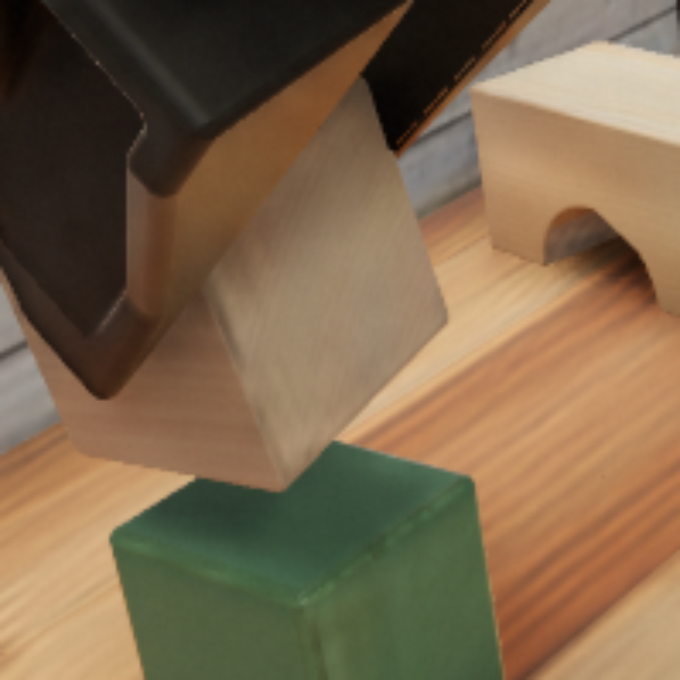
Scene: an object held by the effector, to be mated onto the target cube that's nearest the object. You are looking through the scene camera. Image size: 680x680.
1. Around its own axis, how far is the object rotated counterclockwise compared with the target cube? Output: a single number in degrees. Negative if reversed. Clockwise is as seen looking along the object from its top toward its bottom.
4
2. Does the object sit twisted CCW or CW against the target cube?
It sits twisted 4° CCW.
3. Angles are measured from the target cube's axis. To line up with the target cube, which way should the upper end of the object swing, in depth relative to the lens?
Away from the lens
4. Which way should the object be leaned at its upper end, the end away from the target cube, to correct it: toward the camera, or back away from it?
Back away from it
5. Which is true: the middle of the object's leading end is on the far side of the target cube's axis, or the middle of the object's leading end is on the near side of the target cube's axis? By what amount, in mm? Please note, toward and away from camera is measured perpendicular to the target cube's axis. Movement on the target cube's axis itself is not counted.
far side, 0.3 mm
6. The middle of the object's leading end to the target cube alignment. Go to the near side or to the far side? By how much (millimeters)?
near side, 0.3 mm
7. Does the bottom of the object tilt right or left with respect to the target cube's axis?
right
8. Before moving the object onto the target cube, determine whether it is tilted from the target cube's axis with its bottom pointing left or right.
right
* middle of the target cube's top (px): [289, 501]
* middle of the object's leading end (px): [264, 391]
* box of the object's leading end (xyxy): [75, 303, 454, 496]
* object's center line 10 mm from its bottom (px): [234, 310]
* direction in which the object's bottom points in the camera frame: [0.30, 0.82, 0.48]
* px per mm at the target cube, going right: 9.4
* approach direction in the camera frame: [0.17, 0.90, 0.41]
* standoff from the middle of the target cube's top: 13.1 mm
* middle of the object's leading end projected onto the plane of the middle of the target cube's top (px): [286, 501]
